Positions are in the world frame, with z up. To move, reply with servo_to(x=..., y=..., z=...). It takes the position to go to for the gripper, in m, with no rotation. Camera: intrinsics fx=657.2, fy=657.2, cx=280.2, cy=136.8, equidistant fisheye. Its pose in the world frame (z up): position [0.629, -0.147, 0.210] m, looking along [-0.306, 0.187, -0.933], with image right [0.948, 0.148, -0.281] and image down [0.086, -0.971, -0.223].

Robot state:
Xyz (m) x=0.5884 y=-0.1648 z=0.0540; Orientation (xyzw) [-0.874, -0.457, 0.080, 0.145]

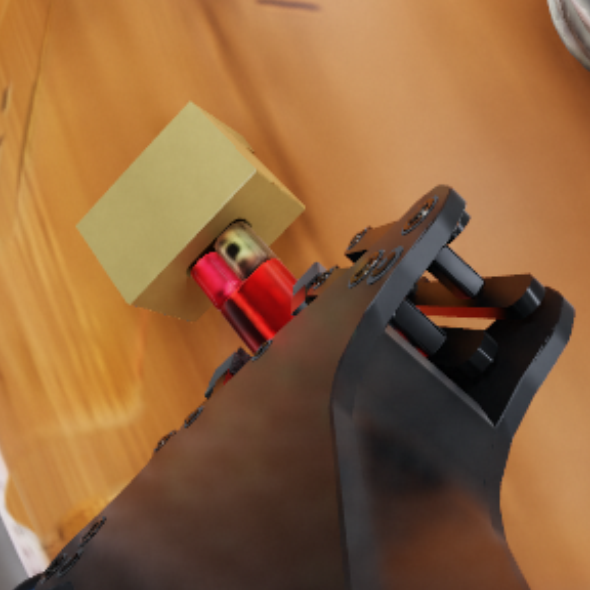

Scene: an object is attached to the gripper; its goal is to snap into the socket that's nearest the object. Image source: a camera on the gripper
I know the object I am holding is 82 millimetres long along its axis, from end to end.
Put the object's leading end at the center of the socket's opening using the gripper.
servo_to(x=0.5878, y=-0.1650, z=0.0519)

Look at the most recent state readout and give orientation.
[-0.874, -0.457, 0.080, 0.145]
